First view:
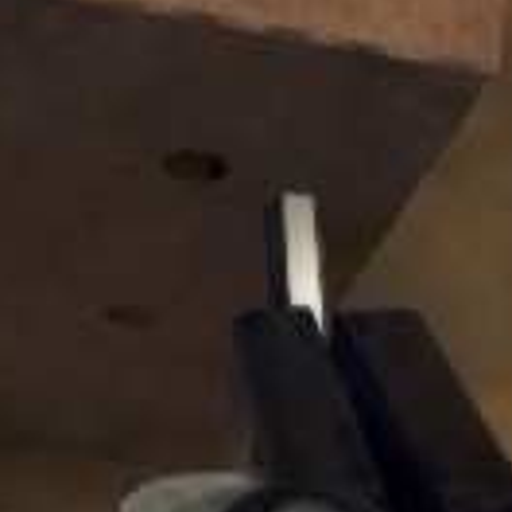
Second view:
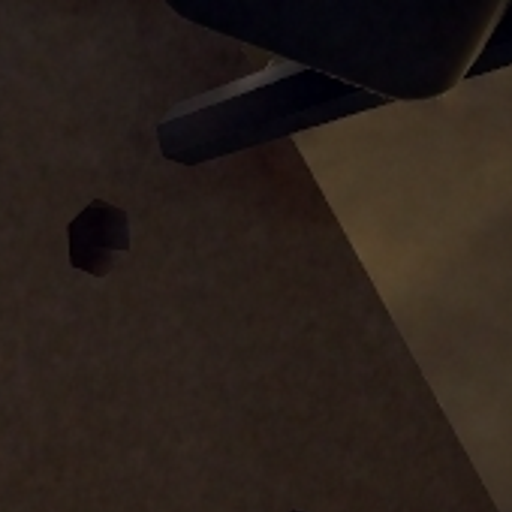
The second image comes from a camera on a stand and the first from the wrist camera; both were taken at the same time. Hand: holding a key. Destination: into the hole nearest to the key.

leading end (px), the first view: (292, 207)
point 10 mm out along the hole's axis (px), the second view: (169, 250)
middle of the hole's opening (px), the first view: (194, 166)
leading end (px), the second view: (180, 135)
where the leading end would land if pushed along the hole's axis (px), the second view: (148, 133)
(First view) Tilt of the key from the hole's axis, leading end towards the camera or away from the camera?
away
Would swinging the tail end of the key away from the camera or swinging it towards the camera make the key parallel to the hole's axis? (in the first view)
away
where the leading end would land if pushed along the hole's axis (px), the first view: (296, 164)
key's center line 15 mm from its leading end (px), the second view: (294, 95)
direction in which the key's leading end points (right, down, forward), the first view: [0.04, -0.80, 0.60]
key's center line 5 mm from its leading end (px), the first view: (295, 251)
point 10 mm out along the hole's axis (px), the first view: (182, 261)
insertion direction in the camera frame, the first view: [0.16, -0.90, 0.41]
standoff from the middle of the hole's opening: 4.4 mm
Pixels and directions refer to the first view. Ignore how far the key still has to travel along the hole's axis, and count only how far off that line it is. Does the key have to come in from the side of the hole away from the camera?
No
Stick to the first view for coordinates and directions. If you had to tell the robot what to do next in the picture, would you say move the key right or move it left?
I'd say move it left.
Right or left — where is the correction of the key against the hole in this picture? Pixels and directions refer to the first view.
Left
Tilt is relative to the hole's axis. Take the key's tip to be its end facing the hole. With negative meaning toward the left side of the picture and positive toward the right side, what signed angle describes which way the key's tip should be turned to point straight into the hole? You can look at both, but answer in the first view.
+8°
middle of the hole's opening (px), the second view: (98, 238)
